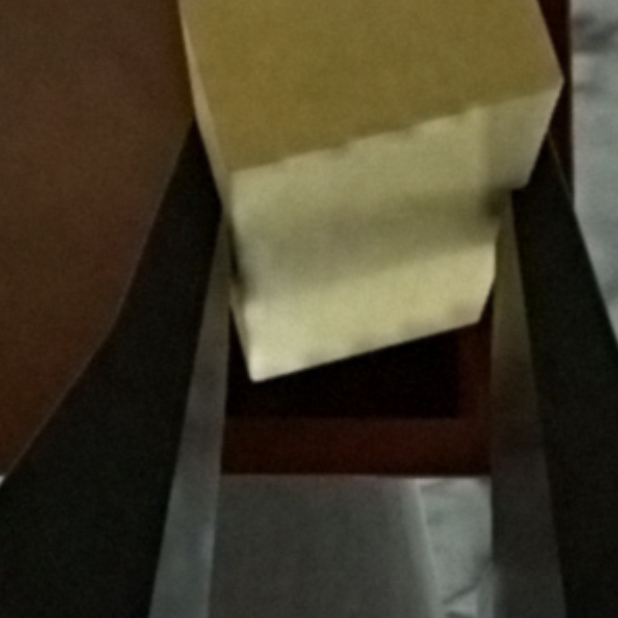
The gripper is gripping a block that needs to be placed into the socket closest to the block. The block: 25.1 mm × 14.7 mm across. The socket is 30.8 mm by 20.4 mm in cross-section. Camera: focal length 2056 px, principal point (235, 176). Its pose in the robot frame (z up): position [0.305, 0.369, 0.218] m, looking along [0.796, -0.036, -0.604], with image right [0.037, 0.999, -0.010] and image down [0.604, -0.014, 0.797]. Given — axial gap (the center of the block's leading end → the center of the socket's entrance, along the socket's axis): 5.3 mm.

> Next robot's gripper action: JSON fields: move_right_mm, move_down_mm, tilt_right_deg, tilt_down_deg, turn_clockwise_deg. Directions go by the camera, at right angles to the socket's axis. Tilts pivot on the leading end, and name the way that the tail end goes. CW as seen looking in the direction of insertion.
{"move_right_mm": -1.5, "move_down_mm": 3.3, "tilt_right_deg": 0, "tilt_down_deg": 9, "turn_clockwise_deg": 15}
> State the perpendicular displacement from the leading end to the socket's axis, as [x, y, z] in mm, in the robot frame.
[1.6, -1.5, 2.9]
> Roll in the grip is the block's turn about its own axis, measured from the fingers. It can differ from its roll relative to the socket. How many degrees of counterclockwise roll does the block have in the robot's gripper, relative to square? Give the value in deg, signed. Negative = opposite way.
18
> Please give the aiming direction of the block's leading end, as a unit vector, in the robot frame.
[0.94, -0.01, -0.34]
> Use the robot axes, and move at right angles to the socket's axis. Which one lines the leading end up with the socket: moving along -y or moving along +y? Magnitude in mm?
1 mm -y
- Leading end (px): (347, 288)
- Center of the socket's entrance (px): (333, 323)
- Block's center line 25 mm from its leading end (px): (353, 223)
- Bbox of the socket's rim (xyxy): [191, 230, 476, 417]
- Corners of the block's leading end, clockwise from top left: (216, 253), (441, 194), (480, 322), (251, 384)
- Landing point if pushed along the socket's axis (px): (346, 292)
